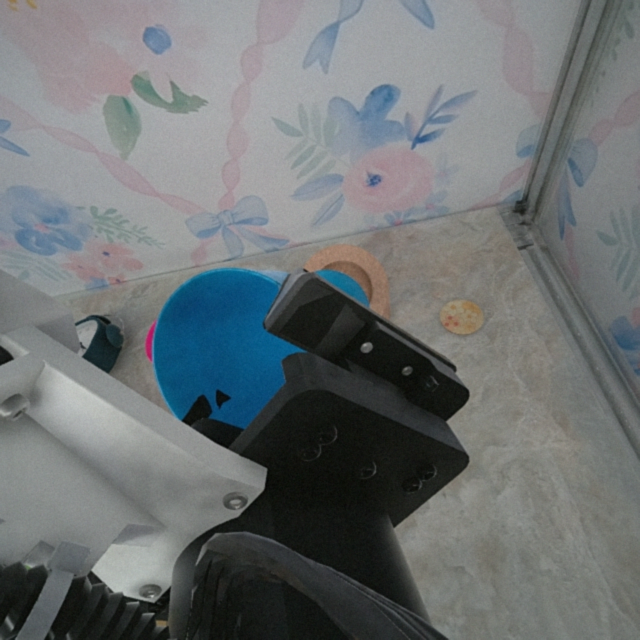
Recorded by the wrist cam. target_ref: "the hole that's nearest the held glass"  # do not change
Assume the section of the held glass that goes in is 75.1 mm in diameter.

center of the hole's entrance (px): [341, 291]
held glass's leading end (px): [327, 313]
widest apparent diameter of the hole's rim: 61 px
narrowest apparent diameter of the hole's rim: 60 px
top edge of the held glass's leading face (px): [326, 269]
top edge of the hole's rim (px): [342, 260]
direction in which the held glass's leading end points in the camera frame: [0.27, -0.14, 0.95]
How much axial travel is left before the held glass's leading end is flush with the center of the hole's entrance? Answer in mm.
Hard to tell when looking along the axis: about 127 to 175 mm. A look from the side would help.
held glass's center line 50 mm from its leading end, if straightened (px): [316, 318]
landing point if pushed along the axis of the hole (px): [345, 304]
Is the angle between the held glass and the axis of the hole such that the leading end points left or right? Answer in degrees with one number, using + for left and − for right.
-6
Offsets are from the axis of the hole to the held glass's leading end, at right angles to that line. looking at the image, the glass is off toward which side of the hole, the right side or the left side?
the right side
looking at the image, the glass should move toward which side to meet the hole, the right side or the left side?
the left side
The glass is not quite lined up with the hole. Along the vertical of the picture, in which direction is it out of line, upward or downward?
Downward
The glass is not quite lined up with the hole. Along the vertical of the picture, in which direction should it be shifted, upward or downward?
Upward
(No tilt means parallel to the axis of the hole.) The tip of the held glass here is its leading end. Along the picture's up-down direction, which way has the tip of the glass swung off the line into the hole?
Upward
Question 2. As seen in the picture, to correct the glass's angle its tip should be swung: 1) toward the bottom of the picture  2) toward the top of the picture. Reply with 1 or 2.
1
